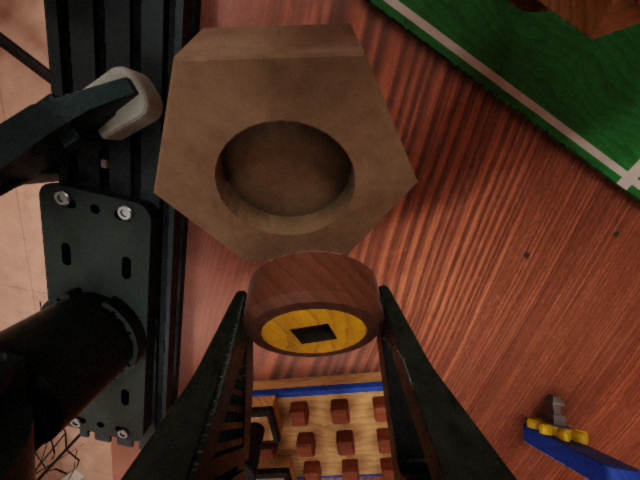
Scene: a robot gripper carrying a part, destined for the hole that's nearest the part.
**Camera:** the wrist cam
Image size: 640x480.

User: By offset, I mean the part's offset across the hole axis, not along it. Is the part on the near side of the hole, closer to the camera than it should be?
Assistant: No
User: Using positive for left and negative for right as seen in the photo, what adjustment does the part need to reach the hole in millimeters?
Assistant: +10.6 mm
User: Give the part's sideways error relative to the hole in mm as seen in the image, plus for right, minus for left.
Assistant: +10.6 mm
